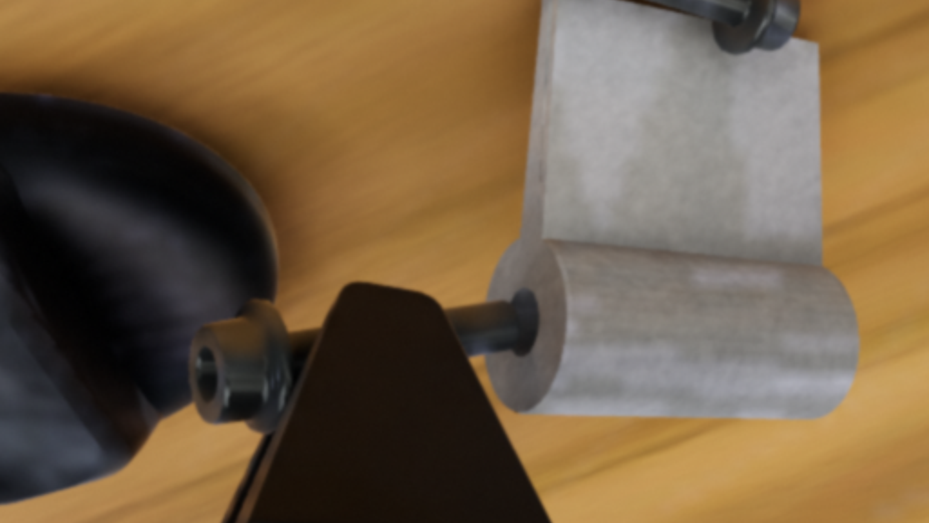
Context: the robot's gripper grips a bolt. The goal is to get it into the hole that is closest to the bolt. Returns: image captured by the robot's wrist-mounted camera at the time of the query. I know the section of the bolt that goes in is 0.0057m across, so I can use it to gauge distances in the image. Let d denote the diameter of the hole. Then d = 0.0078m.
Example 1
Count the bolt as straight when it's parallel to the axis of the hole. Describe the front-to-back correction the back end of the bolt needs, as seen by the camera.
Leaning away from the camera
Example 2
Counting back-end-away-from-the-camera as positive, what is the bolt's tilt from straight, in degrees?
-7 degrees
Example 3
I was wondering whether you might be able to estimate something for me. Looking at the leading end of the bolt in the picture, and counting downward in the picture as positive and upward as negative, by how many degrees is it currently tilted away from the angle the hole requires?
-10°
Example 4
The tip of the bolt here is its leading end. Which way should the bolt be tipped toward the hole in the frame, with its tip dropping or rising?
dropping
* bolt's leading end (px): (507, 324)
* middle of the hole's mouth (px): (522, 322)
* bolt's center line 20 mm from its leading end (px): (354, 349)
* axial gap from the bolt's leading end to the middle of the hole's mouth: 2.1 mm
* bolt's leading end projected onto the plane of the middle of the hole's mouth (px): (522, 325)
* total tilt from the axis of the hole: 12 degrees
